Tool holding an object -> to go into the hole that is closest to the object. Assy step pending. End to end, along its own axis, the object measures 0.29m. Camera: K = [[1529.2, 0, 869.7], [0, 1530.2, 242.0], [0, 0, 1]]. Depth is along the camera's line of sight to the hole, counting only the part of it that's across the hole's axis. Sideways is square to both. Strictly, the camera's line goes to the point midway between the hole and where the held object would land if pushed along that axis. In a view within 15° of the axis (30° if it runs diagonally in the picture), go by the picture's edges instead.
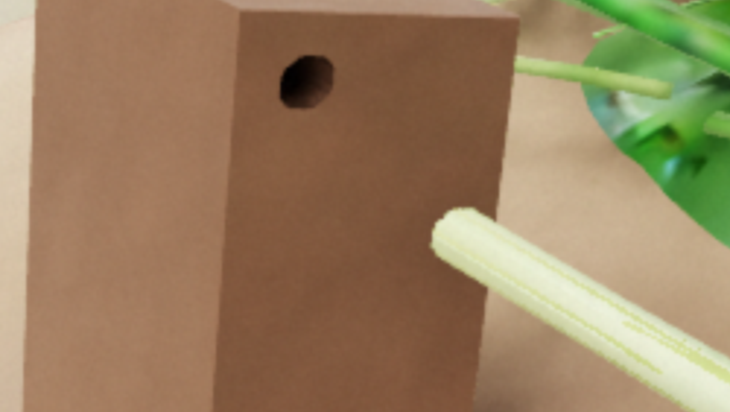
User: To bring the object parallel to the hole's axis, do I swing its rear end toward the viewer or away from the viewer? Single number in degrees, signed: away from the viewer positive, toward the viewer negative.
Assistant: +1
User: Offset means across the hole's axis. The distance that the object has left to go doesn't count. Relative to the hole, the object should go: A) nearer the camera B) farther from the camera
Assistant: A
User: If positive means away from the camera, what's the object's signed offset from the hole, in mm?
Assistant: +5.2 mm
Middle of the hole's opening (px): (307, 82)
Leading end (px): (449, 229)
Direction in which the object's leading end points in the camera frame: [-0.70, -0.32, 0.64]
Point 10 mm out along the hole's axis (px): (361, 111)
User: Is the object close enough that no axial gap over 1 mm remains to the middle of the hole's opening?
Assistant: No
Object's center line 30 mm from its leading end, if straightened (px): (670, 357)
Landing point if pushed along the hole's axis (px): (321, 155)
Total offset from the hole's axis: 0.74 cm
